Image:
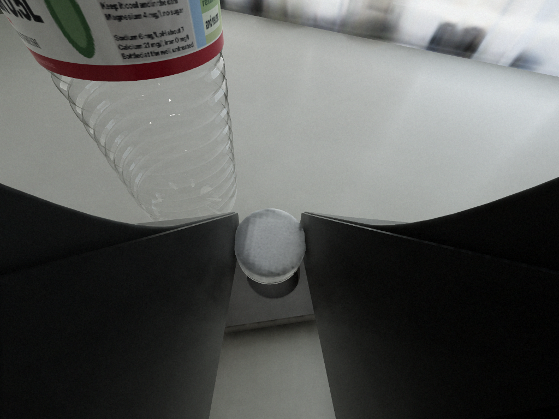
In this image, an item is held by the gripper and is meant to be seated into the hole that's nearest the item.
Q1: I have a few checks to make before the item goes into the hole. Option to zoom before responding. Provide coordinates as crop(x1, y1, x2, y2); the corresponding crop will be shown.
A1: crop(170, 190, 330, 350)
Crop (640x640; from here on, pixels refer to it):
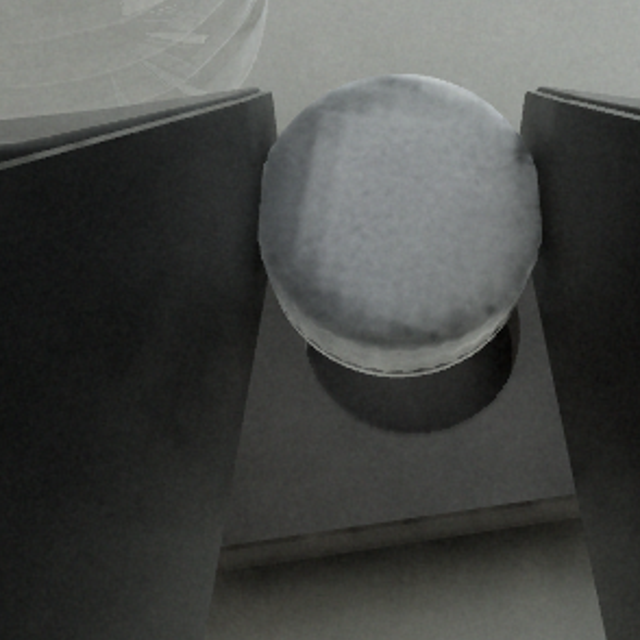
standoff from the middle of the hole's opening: 32 mm
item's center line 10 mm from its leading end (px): (400, 213)
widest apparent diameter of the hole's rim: 216 px
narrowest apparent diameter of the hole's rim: 205 px
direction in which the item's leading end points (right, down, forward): [-0.05, 0.44, 0.90]
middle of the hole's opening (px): (412, 323)
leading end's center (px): (399, 241)
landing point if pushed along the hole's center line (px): (392, 349)
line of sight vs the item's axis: 16 degrees
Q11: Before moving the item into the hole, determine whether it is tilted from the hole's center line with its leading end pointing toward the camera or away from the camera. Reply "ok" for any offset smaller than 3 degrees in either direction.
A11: away
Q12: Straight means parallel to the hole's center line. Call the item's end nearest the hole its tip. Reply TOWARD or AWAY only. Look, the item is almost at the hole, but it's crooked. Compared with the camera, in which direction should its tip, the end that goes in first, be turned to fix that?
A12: TOWARD
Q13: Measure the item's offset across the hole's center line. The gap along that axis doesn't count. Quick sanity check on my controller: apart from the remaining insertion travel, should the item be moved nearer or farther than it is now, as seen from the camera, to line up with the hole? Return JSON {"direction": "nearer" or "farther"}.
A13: {"direction": "farther"}
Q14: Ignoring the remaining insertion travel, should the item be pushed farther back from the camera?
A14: Yes.
